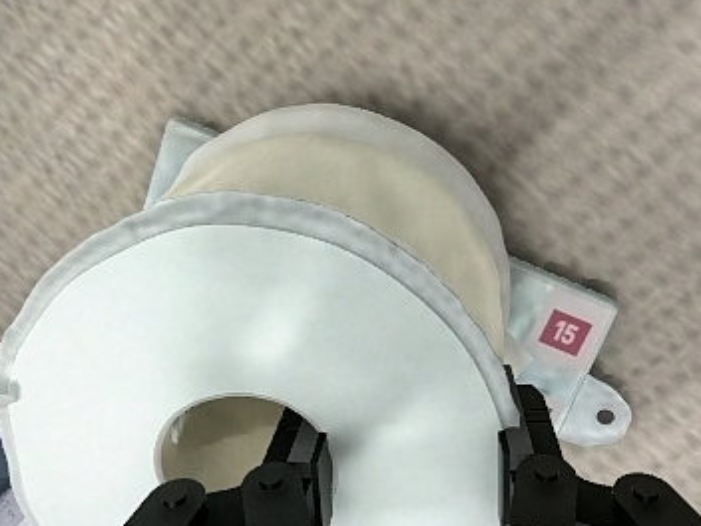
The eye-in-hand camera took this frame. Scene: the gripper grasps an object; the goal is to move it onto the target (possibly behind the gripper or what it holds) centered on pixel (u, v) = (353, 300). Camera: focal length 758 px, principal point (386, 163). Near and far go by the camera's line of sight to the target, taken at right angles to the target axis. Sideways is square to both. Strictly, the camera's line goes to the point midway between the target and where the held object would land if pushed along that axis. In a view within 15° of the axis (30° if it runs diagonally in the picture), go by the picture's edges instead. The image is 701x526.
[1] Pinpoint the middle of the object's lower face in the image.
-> (319, 278)
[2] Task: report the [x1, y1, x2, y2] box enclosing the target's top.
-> [118, 117, 626, 478]
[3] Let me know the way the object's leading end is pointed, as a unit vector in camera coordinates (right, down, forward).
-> [0.13, -0.29, 0.95]
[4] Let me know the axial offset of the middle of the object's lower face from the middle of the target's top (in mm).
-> 7.5 mm
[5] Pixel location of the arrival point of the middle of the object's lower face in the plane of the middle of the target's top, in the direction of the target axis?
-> (324, 270)
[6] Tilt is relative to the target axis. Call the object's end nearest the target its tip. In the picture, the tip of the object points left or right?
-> left
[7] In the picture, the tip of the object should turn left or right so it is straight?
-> right
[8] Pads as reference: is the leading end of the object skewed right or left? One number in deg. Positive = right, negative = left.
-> 6
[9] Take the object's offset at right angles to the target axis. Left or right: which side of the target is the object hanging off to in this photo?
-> left
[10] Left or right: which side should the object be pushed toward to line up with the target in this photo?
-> right
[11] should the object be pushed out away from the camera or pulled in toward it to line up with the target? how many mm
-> pushed out away from the camera, 4.4 mm
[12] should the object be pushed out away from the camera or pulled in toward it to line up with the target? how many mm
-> pushed out away from the camera, 4.4 mm
